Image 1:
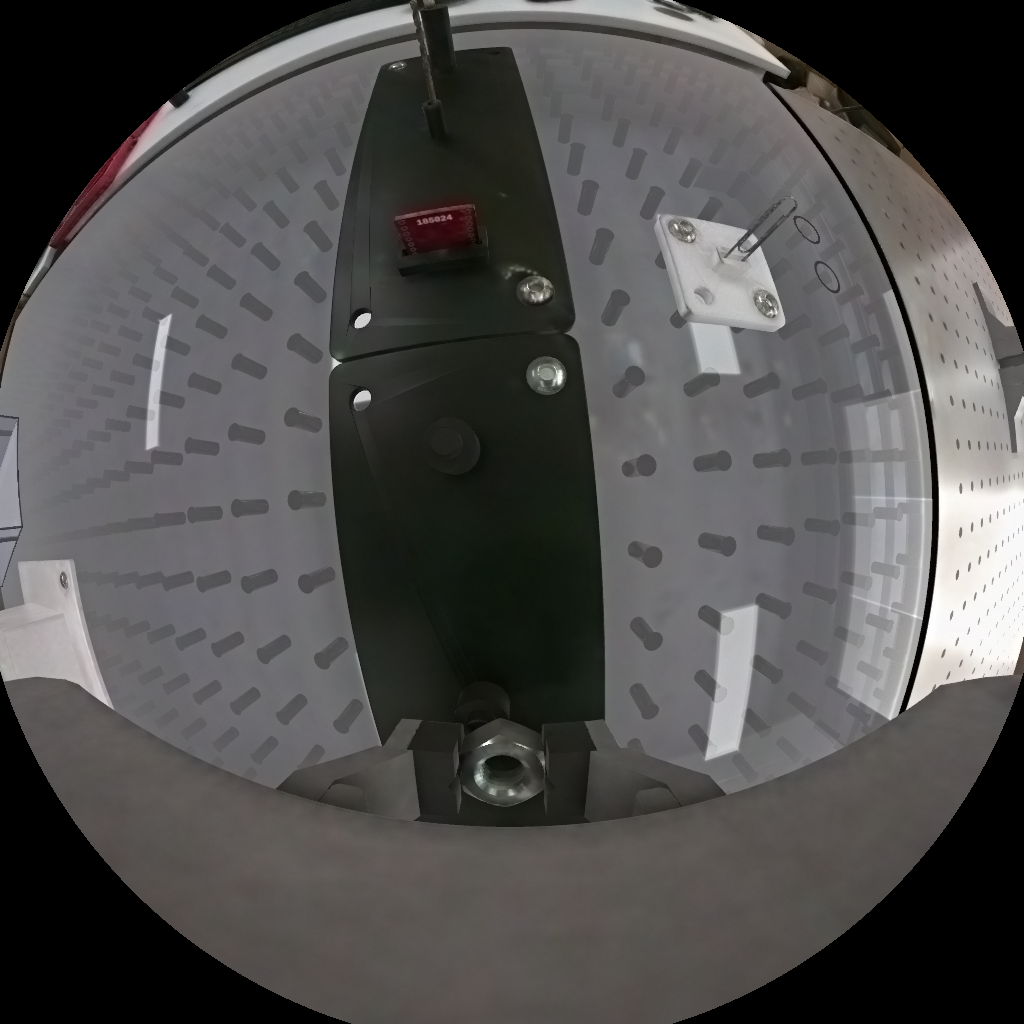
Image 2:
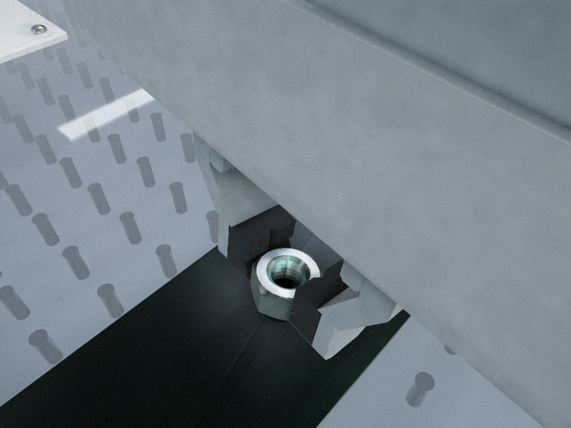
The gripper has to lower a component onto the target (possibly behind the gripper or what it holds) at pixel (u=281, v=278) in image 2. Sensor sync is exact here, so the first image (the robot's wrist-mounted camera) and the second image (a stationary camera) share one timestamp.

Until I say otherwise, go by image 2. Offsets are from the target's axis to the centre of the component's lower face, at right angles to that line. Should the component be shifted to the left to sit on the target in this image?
Yes
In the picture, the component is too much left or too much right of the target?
Too much right
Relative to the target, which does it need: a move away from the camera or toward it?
away
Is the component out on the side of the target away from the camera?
No
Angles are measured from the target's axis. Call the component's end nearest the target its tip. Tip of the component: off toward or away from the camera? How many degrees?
Toward, 5°
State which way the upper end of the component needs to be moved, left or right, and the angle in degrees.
Left, 6 degrees
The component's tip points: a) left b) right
a
